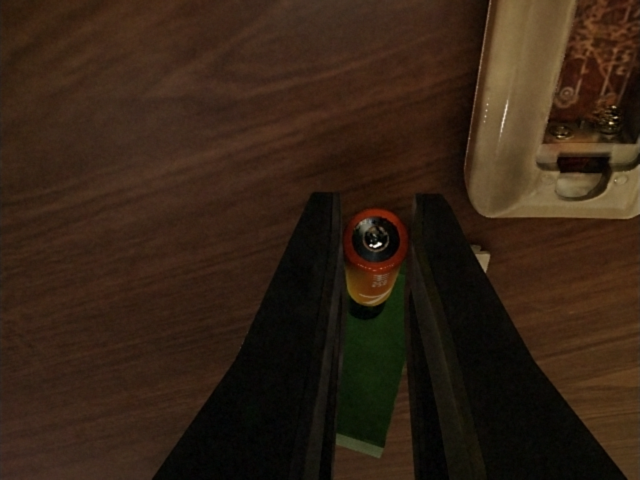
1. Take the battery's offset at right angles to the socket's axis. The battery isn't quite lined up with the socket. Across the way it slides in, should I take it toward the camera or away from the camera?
away
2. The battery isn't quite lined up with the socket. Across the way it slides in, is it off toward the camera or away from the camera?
toward
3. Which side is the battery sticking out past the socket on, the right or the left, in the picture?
right
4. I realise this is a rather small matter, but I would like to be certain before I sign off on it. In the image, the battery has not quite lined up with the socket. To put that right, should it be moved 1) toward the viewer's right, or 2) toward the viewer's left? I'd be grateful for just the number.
2
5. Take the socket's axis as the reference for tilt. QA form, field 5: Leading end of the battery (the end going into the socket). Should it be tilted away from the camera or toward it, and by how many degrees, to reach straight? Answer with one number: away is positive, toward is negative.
-12°
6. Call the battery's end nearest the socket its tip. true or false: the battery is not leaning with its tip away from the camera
false
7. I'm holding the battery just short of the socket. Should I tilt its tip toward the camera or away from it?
Toward the camera.
